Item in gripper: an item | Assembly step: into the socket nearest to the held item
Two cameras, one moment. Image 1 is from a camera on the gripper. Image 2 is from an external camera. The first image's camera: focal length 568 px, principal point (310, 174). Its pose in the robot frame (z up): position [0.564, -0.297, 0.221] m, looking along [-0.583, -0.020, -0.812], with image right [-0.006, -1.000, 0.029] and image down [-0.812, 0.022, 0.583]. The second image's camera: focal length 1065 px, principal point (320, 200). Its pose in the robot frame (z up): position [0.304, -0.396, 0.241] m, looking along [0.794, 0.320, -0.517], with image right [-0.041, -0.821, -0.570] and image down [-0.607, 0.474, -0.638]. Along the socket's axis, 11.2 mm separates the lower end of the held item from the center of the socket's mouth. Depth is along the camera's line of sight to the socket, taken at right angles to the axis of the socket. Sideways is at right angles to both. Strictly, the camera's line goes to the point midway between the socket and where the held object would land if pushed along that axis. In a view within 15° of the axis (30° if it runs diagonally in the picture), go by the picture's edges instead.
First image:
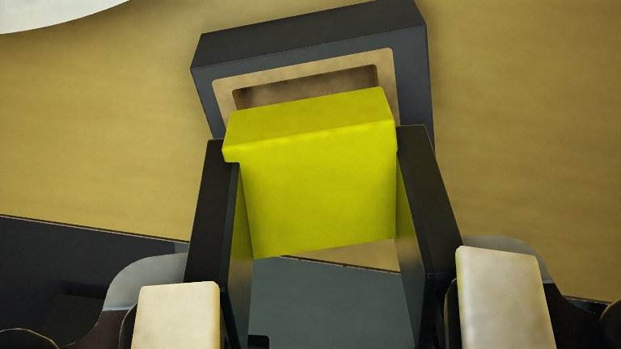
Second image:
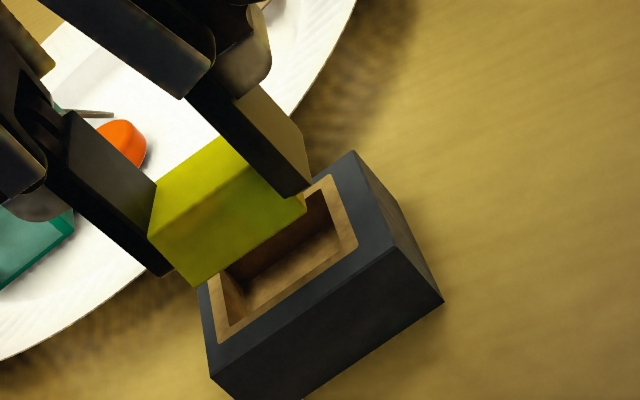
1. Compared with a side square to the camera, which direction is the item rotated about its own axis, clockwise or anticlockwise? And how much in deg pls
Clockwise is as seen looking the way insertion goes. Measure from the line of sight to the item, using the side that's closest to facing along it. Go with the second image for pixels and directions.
16 degrees clockwise

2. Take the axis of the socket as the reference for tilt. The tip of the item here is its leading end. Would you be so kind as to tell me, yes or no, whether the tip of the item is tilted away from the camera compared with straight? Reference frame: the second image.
No

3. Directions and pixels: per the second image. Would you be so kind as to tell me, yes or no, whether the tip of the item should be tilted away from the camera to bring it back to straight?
Yes

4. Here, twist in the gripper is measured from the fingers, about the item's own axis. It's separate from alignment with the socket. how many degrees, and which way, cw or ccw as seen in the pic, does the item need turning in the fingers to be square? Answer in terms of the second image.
6° cw

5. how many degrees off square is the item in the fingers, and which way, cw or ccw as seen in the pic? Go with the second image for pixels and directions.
6° ccw
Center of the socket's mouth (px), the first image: (313, 128)
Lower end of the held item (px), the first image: (315, 153)
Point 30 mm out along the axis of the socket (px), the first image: (319, 210)
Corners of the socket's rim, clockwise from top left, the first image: (230, 89), (376, 63), (388, 163), (259, 185)
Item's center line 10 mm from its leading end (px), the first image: (317, 176)
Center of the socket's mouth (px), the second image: (276, 255)
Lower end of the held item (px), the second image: (248, 224)
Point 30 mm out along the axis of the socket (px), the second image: (196, 172)
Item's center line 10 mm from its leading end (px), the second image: (221, 194)
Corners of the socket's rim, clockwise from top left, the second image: (217, 262), (320, 187), (342, 248), (229, 327)
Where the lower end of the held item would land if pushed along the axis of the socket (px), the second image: (276, 253)
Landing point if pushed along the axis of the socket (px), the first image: (314, 126)
